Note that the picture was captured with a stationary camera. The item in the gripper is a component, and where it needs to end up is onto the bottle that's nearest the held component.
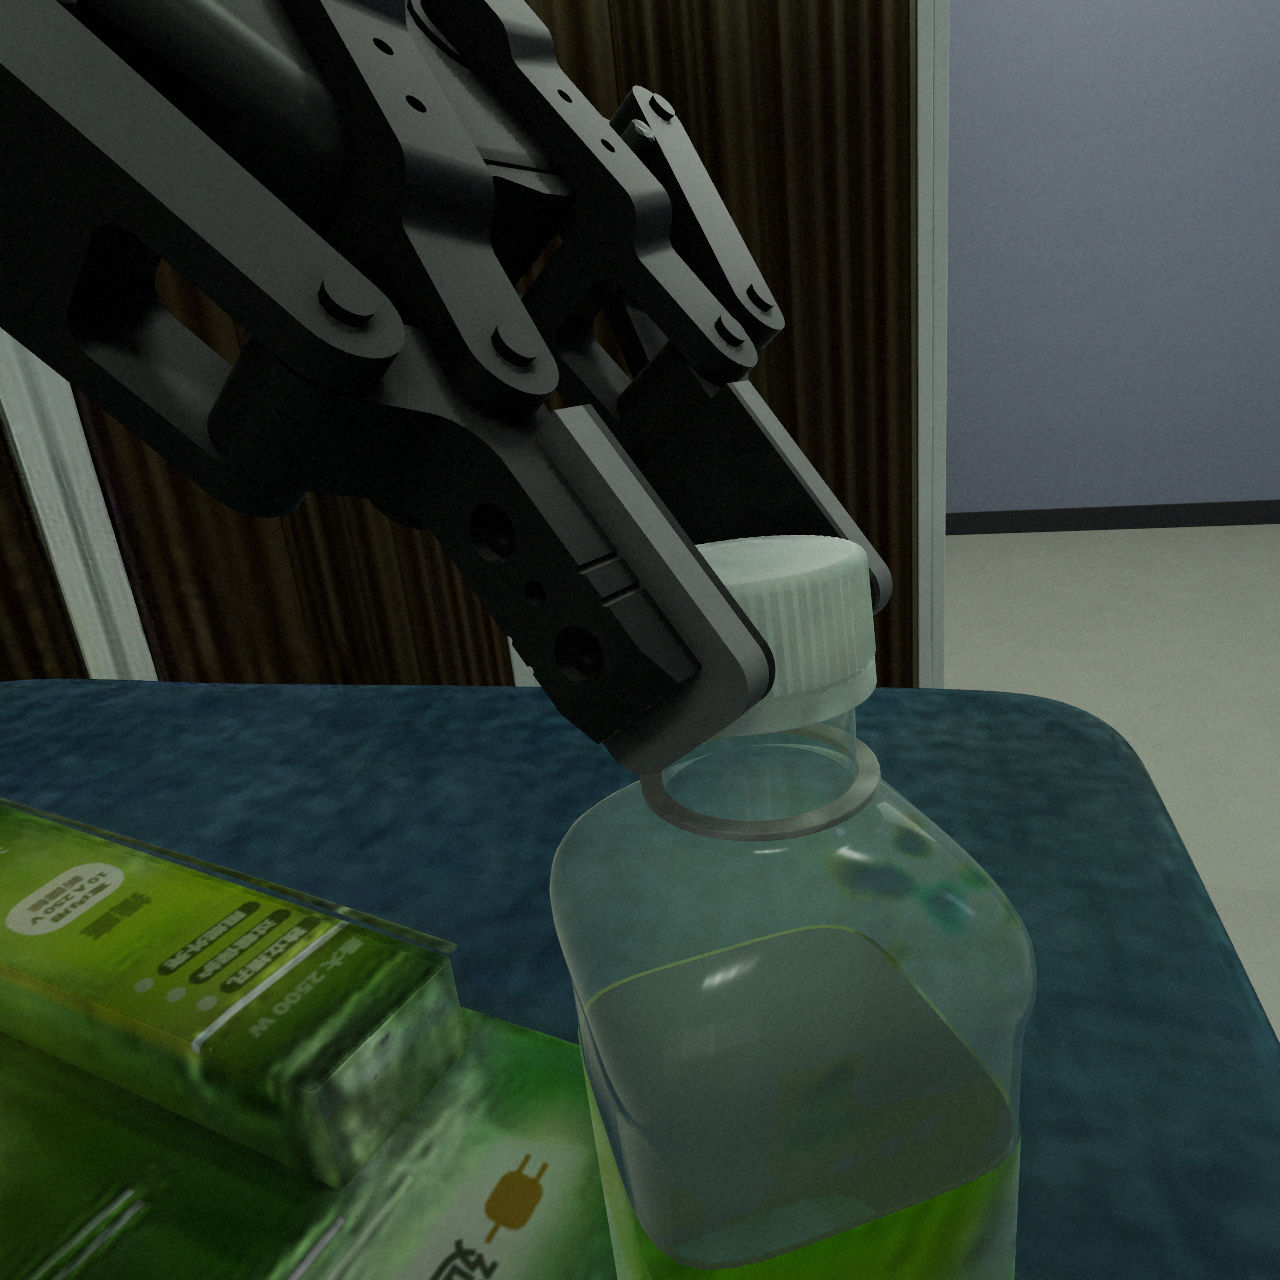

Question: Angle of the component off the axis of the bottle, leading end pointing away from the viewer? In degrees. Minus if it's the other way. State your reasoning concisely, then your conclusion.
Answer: If it were straight, the component would be seen about 66° from end-on
It's seen about 71° from end-on
Its back end leans 71 - 66 = 5° away from the viewer, so its leading end points toward the viewer
Answer: -5
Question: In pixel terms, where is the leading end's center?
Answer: (750,690)
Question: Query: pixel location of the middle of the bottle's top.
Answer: (758,768)
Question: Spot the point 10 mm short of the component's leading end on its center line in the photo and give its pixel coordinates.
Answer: (742,616)
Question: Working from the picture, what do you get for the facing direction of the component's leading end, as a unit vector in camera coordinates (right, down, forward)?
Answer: [0.14, 0.96, 0.26]
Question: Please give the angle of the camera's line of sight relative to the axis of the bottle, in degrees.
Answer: 61
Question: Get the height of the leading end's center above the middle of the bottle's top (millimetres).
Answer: 11.5
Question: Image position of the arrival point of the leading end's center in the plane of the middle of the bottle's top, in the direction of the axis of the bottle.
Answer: (756,768)
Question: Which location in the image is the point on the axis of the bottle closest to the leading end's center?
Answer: (752,690)
